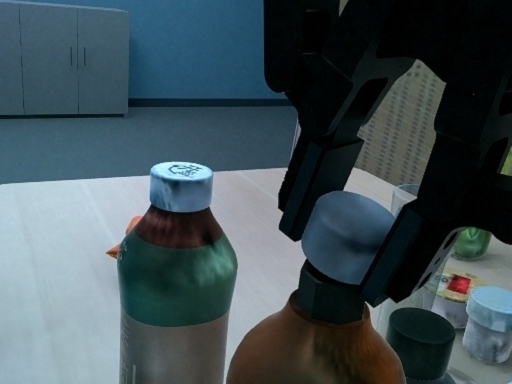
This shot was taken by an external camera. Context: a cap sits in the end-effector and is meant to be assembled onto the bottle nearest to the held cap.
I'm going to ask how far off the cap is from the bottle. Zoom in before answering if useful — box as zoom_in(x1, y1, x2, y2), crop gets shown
zoom_in(260, 200, 380, 320)
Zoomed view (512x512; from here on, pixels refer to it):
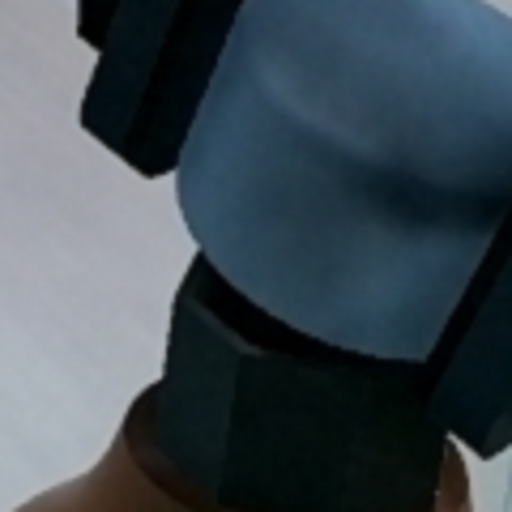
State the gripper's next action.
Swing the cap's back end 13° to the left and 12° away from the viewer, pivoting on its leading end. Shift the cap 0.9 mm to the left and 4.4 mm toward the viewer. Then slide it straight on.
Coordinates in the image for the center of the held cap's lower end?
[346, 234]
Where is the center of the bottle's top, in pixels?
[324, 302]
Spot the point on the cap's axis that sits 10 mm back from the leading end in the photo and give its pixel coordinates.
[391, 139]
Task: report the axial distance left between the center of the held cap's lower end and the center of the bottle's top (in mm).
4.1
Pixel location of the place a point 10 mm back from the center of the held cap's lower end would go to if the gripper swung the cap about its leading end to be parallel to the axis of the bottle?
[365, 120]
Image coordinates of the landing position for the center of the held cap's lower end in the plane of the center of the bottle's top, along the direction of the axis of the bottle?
[339, 280]
